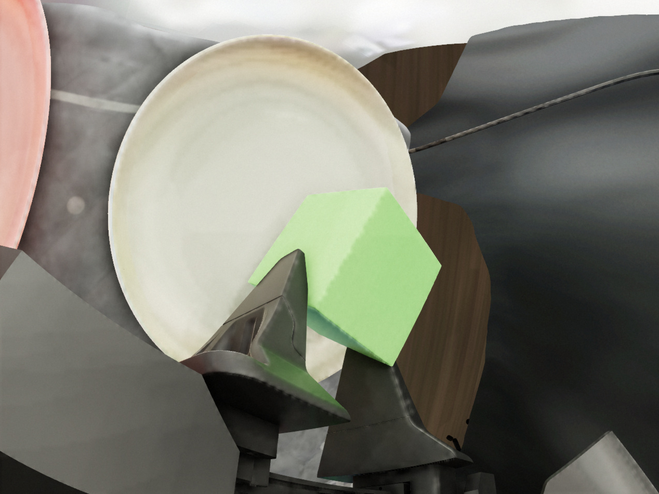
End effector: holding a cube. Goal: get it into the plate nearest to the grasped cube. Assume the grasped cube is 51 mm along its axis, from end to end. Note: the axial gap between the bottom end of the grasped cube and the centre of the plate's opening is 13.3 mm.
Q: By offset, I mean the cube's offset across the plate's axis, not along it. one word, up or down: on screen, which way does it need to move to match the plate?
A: up

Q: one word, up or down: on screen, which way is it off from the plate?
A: down

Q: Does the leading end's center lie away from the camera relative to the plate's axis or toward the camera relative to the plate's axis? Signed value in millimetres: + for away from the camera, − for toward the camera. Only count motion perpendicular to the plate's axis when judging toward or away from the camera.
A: -5

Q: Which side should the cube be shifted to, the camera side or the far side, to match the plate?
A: The far side, 5 mm.

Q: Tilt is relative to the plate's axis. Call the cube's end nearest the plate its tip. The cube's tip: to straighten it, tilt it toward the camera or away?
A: Toward, by 3°.

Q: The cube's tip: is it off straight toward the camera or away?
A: Away, by 3°.

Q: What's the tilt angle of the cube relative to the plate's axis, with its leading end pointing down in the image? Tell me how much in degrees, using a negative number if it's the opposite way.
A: 1

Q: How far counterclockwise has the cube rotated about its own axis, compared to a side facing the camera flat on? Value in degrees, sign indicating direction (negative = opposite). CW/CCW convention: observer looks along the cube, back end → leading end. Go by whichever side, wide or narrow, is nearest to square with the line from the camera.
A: -26
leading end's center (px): (312, 267)
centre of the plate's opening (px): (310, 214)
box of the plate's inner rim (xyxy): [114, 37, 415, 390]
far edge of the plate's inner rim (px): (414, 234)
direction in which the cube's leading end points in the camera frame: [-0.63, -0.06, 0.78]
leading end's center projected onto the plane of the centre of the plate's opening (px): (296, 263)
